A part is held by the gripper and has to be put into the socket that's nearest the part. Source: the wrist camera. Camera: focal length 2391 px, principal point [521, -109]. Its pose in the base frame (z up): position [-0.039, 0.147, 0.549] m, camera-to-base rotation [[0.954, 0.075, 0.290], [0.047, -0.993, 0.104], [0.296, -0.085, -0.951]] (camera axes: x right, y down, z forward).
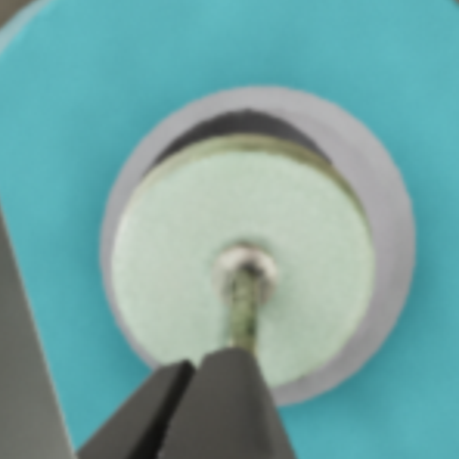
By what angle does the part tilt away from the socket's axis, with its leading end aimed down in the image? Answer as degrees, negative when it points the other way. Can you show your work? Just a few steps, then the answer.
Leading end at [244, 252]
10 mm back along its center line: [244, 298]
If it were straight, that would be at [266, 258]
The difference has a component of 39.8 px down in the image
At about 11.84 px/mm, that's 39.8 / 11.84 = 3.4 mm
Its back end leans asin(3.4 / 10) = 20° that way, so its leading end points up in the image
So: -20
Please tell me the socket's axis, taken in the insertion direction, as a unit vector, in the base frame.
[0.00, 0.00, -1.00]
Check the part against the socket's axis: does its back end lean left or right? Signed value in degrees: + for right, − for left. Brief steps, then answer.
Leading end at [244, 252]
10 mm back along its center line: [244, 298]
If it were straight, that would be at [266, 258]
The difference has a component of 20.2 px left
At about 11.58 px/mm, that's 20.2 / 11.58 = 1.7 mm
Its back end leans asin(1.7 / 10) = 10° that way, so its leading end points right
So: -10
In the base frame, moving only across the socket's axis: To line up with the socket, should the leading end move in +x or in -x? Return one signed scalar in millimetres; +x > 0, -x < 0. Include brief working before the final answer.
Move right ≈ 2.4 mm, along [1.00, 0.05, 0.00]
Move down in the image ≈ -0.2 mm, along [0.05, -1.00, 0.00]
x: 2.4 × 1.0 + -0.2 × 0.05 = 2.4 mm
So: 2.4
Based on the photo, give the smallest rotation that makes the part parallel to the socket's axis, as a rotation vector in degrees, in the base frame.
[-20, 9, 0]
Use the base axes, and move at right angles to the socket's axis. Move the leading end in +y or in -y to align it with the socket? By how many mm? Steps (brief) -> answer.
Move right ≈ 2.4 mm, along [1.00, 0.05, 0.00]
Move down in the image ≈ -0.2 mm, along [0.05, -1.00, 0.00]
y: 2.4 × 0.05 + -0.2 × -1.0 = 0.3 mm
So: +y, 0.3 mm
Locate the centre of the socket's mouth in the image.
[260, 246]
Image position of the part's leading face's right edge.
[373, 258]
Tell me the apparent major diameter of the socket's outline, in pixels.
281 px
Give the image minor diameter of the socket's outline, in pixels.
269 px
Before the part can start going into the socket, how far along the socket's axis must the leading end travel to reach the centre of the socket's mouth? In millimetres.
Hard to tell when looking along the axis: roughly 1 to 24 mm. A look from the side would settle it.
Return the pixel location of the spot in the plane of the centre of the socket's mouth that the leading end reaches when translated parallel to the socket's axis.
[235, 249]
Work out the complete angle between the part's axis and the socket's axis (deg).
22°
